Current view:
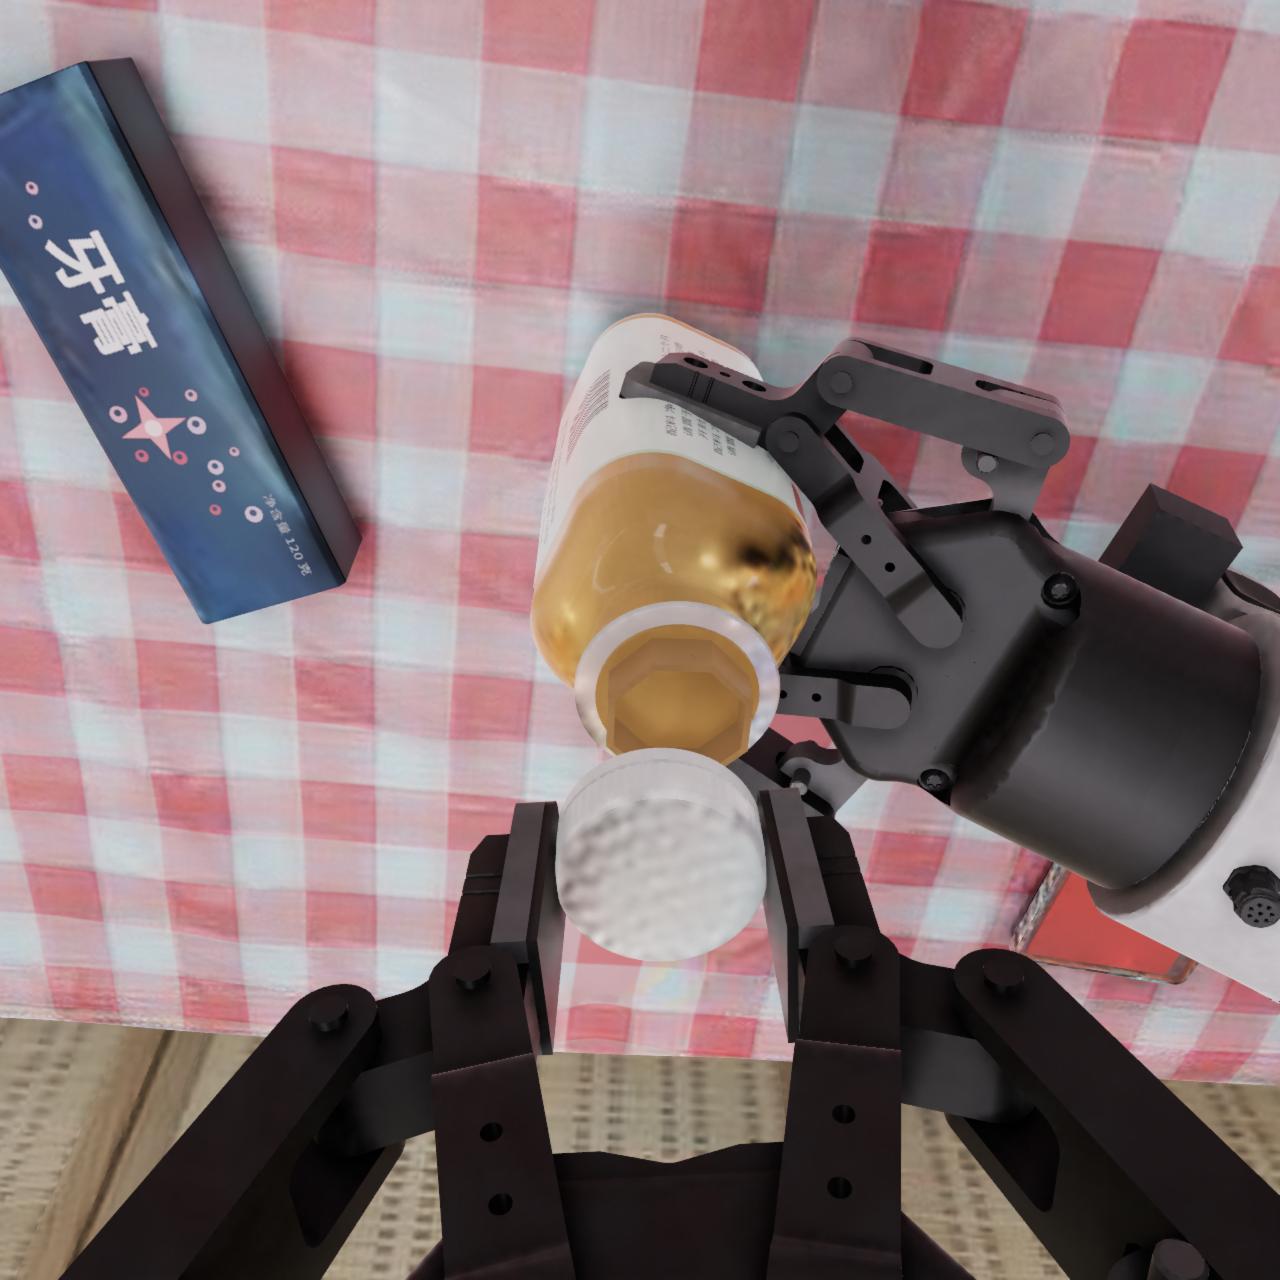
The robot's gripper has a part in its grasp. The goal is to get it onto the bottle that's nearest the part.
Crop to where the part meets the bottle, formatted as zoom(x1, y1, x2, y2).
zoom(460, 560, 890, 990)
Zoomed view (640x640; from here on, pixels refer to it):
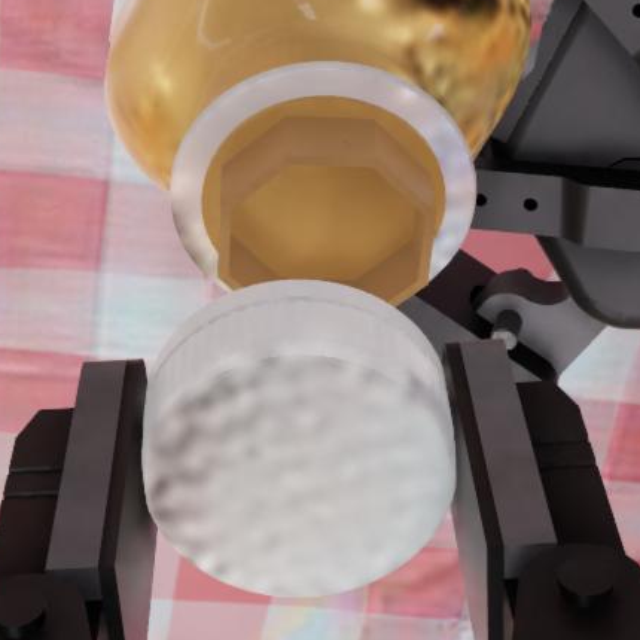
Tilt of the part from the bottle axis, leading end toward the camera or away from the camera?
Away
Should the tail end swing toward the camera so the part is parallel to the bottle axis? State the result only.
No
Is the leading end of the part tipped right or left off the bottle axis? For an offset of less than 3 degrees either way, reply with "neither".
neither
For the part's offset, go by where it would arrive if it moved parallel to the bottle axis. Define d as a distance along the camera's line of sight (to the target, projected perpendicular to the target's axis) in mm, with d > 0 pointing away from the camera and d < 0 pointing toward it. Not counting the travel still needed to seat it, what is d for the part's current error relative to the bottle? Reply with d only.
1.8
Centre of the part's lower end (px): (296, 407)
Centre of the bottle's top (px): (325, 246)
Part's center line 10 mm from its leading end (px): (298, 461)
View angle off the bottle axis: 36 degrees
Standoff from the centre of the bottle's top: 29.3 mm
